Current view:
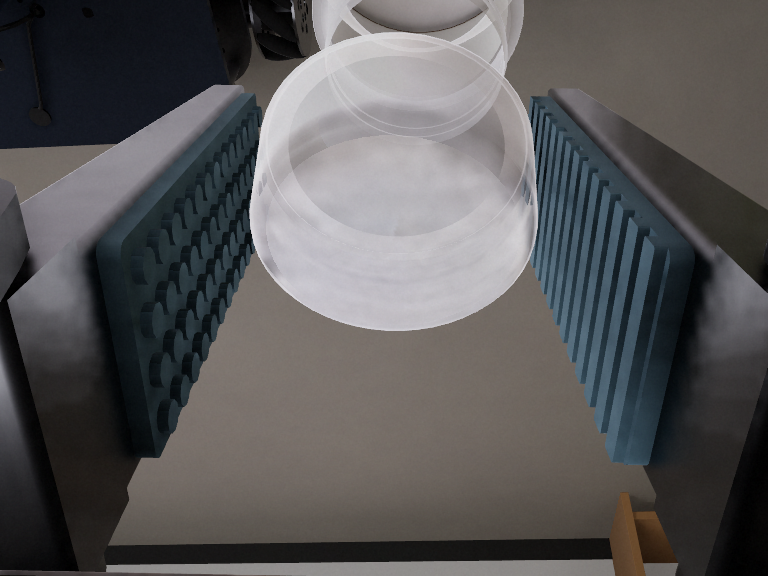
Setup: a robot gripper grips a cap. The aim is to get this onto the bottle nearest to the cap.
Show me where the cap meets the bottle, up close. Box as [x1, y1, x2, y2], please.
[230, 0, 660, 430]
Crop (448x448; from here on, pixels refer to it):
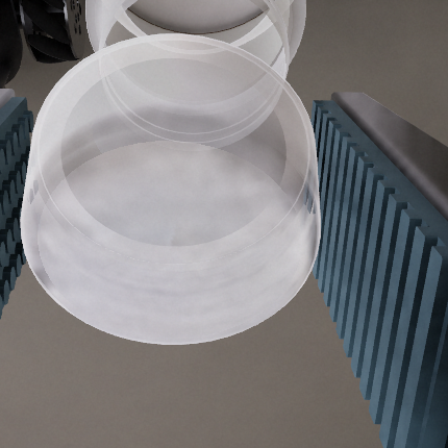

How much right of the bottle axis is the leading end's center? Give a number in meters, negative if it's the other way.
-0.003

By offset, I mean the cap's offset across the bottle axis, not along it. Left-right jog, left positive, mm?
-3 mm

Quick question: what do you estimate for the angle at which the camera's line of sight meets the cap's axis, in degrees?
35°

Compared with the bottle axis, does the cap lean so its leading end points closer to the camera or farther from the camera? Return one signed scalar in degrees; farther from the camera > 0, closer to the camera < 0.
1

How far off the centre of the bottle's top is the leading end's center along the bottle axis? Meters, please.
0.027 m

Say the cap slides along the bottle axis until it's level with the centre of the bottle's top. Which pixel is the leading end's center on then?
[177, 68]

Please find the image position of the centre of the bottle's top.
[193, 65]

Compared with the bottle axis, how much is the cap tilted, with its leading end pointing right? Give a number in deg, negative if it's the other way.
0

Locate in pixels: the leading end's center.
[173, 162]
